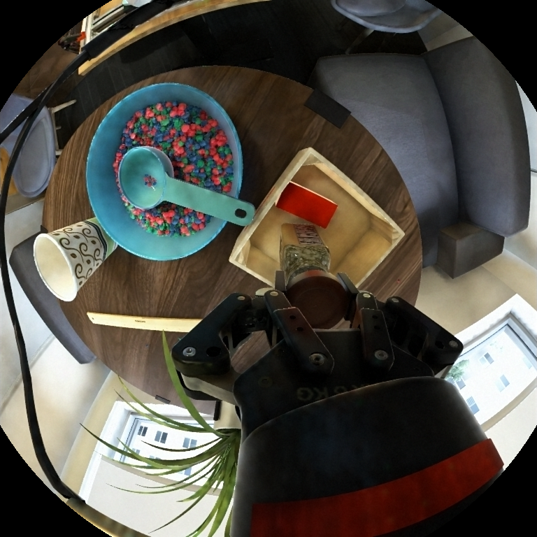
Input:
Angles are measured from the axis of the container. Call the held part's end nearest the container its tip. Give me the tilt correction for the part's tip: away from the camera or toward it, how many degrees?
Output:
Toward the camera, 8°
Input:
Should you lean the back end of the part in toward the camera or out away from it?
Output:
away
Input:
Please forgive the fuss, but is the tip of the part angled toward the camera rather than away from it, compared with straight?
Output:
No
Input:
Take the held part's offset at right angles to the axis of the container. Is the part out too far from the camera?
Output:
No
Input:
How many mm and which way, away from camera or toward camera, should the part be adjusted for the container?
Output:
2.0 mm away from the camera.
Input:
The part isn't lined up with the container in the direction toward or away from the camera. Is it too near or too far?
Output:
Too near
